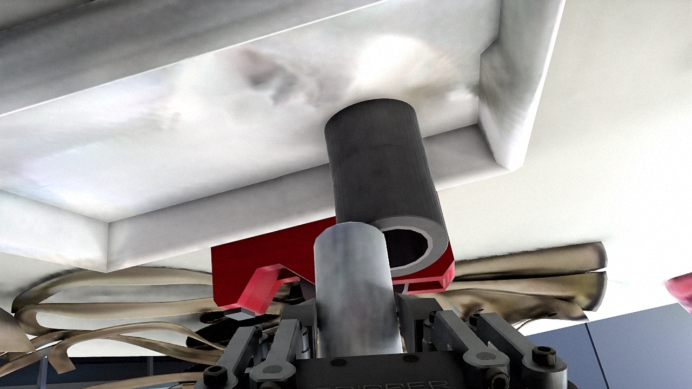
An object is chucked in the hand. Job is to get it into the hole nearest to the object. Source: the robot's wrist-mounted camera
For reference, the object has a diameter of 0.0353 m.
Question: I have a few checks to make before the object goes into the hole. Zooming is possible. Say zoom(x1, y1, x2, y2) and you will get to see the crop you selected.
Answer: zoom(180, 79, 490, 389)
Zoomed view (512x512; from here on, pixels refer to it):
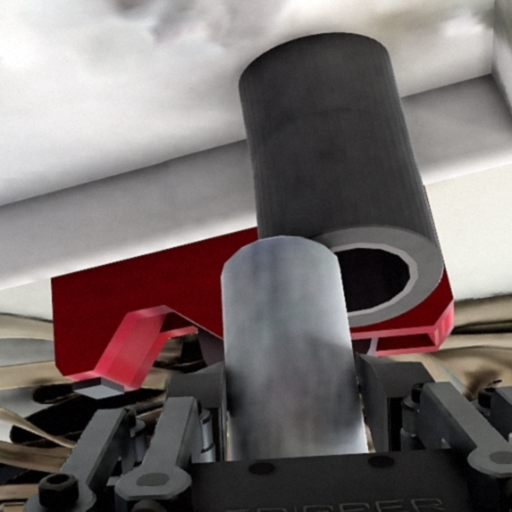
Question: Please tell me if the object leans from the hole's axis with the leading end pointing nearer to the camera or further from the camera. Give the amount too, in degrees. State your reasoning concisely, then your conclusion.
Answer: If it were straight, the object would be seen about 55° from end-on
It's seen about 57° from end-on
Its rear end leans 57 - 55 = 2° further from the camera, so its leading end points nearer to the camera
Answer: 2° nearer
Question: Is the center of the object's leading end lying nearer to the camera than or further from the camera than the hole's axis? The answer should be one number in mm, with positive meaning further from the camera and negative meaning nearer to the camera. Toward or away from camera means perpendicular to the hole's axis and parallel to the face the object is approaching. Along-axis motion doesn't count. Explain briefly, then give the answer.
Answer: Leading end at [279, 266], hole at [353, 281]
Gap along the axis ≈ 2.3 mm
Pushed straight in, it lands at [279, 259]
Its miss has a component of 31.8 px nearer to the camera
Scale that way ≈ 1.8 px/mm
Offset = 31.8 / 1.8 = 17.7 mm
Answer: -17.7
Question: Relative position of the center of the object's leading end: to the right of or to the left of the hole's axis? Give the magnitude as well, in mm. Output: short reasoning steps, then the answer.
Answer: Leading end at [279, 266], hole at [353, 281]
Gap along the axis ≈ 2.3 mm
Pushed straight in, it lands at [279, 259]
Its miss has a component of 70.3 px to the left
Scale that way ≈ 3.2 px/mm
Offset = 70.3 / 3.2 = 22.0 mm
Answer: 22.0 mm left
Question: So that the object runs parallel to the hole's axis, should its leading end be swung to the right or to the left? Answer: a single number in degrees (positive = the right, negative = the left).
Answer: 0
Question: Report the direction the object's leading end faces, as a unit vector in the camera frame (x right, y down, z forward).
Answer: [-0.08, -0.78, 0.62]
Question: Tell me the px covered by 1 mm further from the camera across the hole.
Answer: 1.7
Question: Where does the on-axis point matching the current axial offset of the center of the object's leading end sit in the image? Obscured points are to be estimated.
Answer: [354, 287]
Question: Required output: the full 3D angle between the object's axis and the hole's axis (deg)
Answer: 2
